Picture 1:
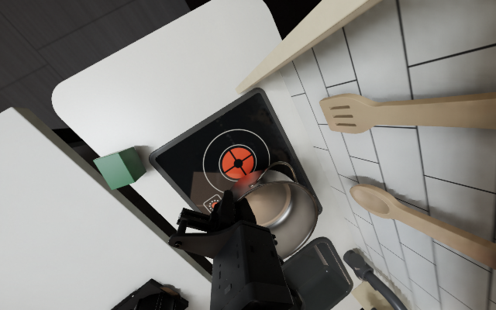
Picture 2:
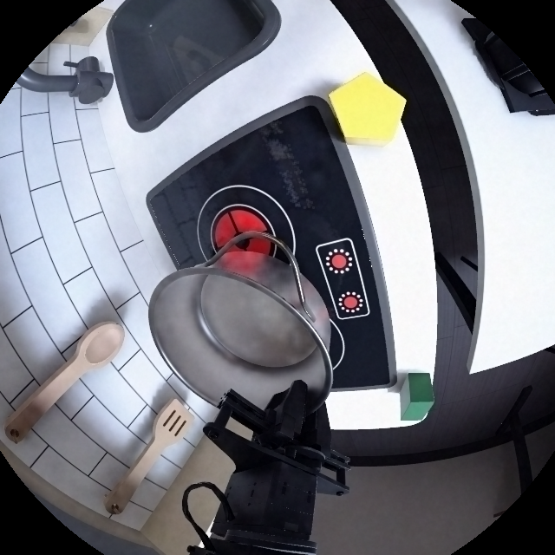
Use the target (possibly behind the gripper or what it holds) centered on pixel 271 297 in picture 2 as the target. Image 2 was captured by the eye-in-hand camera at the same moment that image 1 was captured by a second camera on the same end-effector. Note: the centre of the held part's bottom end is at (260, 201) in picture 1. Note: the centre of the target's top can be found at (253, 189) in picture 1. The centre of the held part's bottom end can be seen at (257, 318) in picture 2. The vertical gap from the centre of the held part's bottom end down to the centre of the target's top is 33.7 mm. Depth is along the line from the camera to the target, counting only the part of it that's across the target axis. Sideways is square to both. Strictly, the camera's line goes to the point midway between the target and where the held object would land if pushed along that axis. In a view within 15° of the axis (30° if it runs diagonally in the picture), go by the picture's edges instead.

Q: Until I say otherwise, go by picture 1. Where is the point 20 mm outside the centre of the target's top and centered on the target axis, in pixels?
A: (257, 195)
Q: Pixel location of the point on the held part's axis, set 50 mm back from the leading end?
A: (272, 226)
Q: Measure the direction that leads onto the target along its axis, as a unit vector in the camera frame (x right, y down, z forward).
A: [-0.26, -0.23, 0.94]
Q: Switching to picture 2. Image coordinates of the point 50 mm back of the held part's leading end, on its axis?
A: (227, 363)
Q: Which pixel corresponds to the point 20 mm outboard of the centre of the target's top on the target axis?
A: (263, 310)
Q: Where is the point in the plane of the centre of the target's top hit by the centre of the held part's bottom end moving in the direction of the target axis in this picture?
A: (272, 295)
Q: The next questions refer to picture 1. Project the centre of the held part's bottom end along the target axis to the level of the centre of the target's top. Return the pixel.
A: (253, 191)
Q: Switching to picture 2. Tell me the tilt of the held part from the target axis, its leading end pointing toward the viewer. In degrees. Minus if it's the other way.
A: -5
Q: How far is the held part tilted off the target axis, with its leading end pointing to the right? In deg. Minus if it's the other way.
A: 0
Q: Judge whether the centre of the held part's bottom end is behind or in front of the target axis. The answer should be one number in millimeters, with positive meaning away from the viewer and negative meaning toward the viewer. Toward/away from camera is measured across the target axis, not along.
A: -2.6
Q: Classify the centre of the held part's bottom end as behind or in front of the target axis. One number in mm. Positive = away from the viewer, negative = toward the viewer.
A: -2.6
